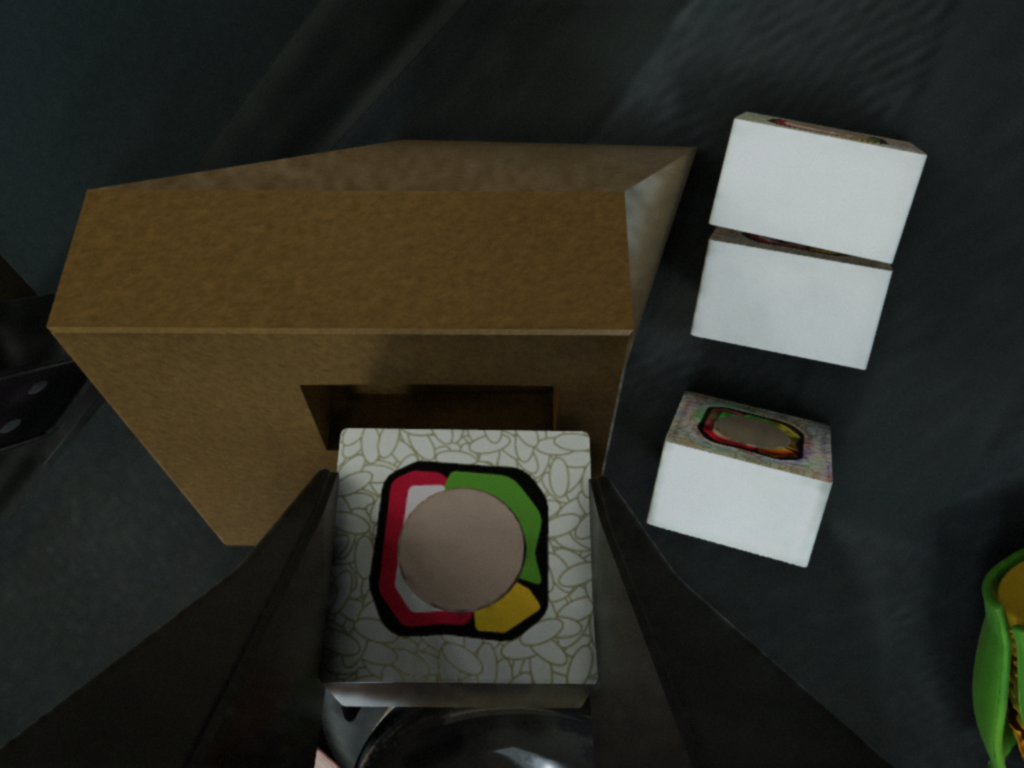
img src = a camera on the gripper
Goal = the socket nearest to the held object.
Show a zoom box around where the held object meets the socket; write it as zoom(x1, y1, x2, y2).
zoom(150, 168, 750, 768)
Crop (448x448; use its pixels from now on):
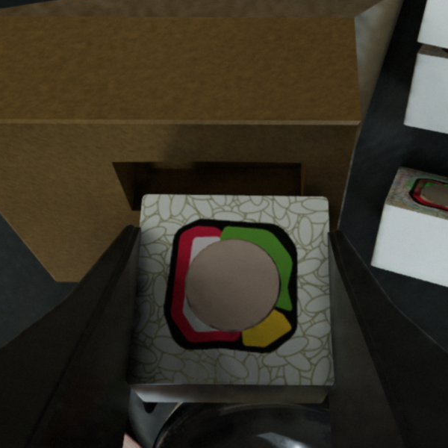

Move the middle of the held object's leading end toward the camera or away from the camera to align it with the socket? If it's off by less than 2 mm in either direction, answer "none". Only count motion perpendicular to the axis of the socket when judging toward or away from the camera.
none

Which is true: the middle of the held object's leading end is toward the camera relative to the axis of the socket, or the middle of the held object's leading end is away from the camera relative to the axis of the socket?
Away

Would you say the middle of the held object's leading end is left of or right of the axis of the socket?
Right

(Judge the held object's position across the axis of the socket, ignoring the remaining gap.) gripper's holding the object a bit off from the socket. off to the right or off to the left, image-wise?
to the right

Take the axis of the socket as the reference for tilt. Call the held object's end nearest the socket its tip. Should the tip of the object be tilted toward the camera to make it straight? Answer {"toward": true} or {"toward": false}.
{"toward": false}

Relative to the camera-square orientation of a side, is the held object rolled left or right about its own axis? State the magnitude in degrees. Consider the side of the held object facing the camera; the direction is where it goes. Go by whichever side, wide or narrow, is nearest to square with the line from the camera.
Left, 2°

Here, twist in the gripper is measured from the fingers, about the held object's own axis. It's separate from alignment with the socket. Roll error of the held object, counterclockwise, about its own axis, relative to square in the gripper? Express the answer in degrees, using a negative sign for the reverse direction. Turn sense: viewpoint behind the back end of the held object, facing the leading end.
1
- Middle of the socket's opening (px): (212, 188)
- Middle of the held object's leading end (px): (236, 215)
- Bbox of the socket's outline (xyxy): [111, 161, 306, 212]
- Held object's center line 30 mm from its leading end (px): (232, 360)

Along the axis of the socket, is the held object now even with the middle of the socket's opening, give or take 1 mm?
No
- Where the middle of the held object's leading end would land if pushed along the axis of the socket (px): (237, 192)
